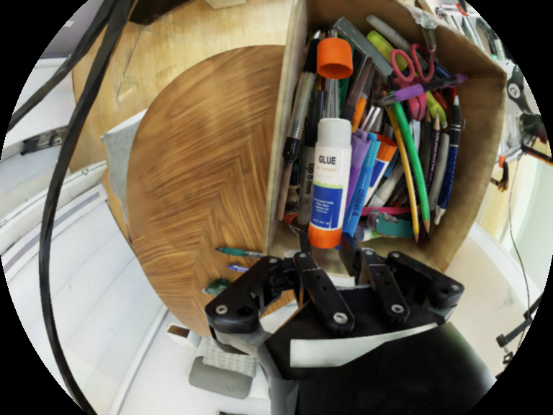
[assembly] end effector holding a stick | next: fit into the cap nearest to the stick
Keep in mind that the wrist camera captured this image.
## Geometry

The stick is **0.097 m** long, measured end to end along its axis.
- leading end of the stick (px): x=335, y=119
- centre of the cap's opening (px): x=334, y=71
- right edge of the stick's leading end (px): x=350, y=121
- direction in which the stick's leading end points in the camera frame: [0.01, -0.95, -0.32]
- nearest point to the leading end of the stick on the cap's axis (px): x=335, y=119
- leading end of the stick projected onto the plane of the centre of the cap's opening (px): x=334, y=71

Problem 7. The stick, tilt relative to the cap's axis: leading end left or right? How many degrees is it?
0.0°

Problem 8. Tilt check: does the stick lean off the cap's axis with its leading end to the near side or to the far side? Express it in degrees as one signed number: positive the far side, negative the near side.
-8.3

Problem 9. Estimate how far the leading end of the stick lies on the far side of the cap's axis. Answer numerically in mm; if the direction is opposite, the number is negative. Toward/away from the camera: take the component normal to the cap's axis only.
0
